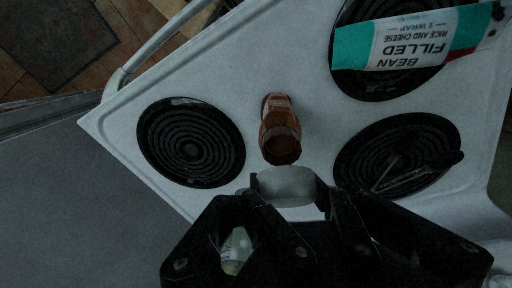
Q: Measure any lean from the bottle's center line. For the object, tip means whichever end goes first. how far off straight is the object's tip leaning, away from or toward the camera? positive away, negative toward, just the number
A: -27°
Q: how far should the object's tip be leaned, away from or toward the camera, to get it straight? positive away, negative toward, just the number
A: +27°
